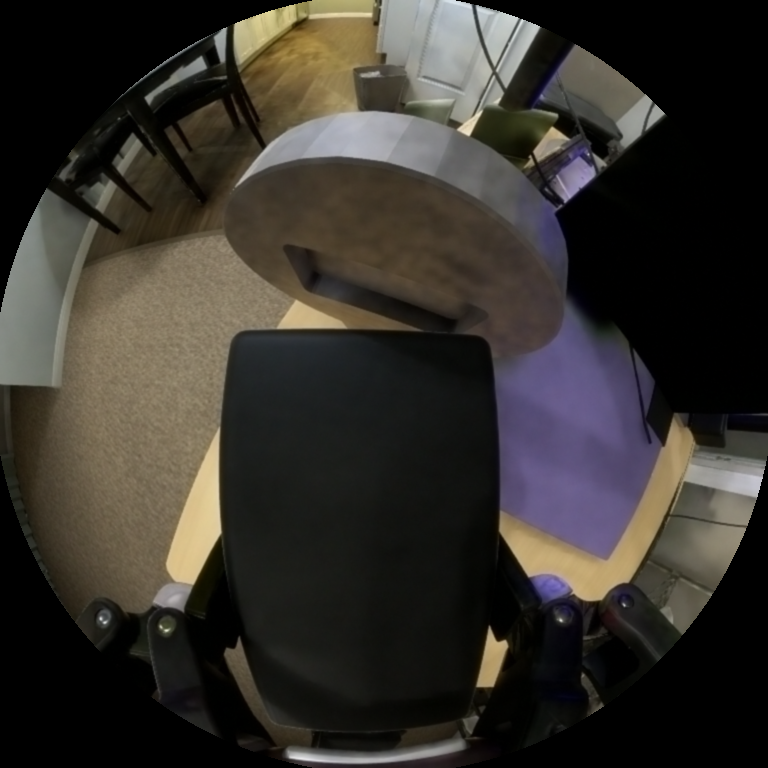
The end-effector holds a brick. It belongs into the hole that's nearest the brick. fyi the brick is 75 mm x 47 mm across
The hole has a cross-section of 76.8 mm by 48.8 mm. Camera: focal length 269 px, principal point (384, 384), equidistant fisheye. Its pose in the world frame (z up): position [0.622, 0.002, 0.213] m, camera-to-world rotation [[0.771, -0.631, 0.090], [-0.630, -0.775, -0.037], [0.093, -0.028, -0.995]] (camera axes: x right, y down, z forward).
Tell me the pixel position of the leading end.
(360, 353)
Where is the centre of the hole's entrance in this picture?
(380, 297)
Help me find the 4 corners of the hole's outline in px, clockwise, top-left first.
(279, 241), (494, 314), (449, 340), (305, 291)
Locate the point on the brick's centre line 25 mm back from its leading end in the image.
(359, 428)
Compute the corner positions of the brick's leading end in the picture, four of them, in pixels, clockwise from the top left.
(233, 326), (488, 331), (443, 373), (276, 370)
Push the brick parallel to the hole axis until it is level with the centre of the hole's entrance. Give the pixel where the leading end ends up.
(385, 285)
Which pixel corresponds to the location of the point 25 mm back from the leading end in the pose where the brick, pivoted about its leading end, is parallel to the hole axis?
(336, 423)
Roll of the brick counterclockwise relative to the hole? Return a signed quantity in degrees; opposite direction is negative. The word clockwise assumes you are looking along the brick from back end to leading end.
1
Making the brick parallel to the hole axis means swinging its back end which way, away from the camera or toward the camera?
away
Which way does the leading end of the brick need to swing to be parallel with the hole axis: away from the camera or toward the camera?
toward
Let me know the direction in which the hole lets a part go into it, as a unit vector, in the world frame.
[0.85, 0.53, 0.00]
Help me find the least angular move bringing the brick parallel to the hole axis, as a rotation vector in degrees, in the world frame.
[6, -10, -18]
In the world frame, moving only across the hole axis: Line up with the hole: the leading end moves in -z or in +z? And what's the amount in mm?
13.0 mm -z
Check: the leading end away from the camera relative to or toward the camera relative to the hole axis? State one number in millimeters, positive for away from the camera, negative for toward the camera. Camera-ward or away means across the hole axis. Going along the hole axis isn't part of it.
-13.0
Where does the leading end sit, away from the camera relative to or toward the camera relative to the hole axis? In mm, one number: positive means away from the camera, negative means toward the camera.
-13.0
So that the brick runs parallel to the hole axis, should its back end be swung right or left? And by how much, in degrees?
17° left
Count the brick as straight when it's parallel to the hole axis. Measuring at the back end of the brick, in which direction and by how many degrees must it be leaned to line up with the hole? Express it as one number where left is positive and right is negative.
+17°
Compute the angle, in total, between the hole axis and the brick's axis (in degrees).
22
